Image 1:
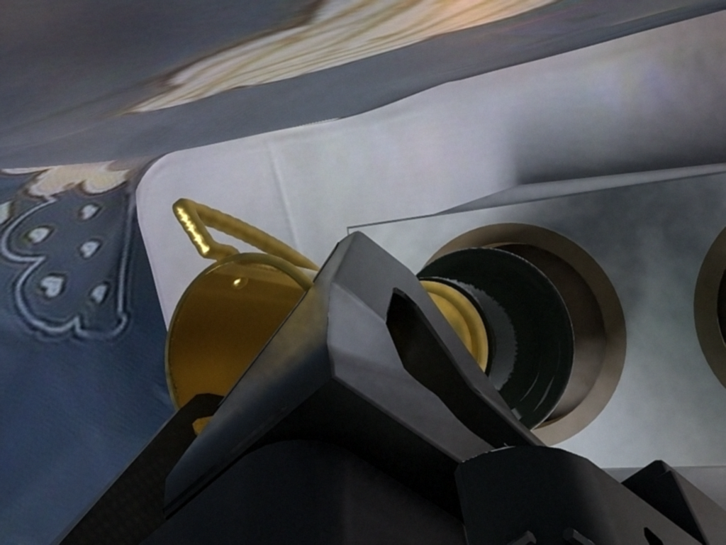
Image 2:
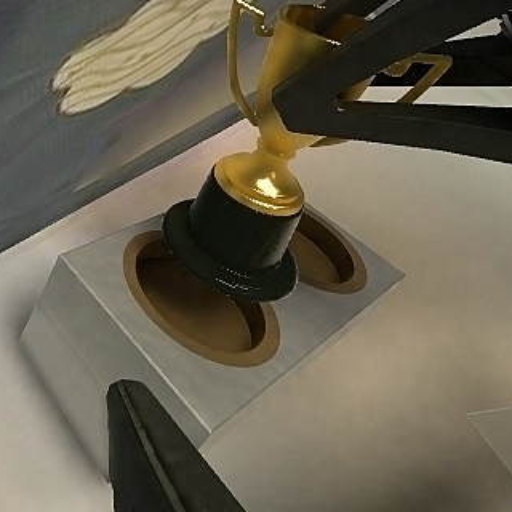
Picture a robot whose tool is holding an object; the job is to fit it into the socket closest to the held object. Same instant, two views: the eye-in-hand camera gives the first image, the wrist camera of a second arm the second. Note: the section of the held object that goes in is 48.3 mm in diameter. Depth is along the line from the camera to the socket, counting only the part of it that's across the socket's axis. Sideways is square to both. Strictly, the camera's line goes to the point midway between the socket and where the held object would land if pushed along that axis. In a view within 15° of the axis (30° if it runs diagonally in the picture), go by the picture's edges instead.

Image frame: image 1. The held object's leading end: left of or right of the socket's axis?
left
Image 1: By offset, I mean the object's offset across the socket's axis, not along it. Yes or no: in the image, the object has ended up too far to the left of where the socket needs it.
Yes
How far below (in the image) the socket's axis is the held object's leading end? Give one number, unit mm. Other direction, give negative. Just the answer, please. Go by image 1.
0
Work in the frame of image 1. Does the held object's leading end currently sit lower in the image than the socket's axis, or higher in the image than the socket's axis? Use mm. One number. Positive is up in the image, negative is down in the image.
0
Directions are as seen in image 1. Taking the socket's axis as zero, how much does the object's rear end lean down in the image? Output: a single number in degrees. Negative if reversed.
-3
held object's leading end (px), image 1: [477, 345]
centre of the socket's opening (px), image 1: [507, 336]
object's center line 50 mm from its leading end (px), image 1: [384, 350]
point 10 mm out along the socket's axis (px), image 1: [498, 339]
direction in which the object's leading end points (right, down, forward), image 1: [0.48, 0.05, 0.87]
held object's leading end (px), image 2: [226, 247]
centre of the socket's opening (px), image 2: [198, 290]
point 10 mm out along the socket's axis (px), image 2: [209, 274]
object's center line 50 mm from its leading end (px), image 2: [277, 144]
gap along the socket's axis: 26 mm
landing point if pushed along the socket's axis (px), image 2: [196, 291]
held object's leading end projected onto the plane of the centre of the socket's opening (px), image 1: [503, 337]
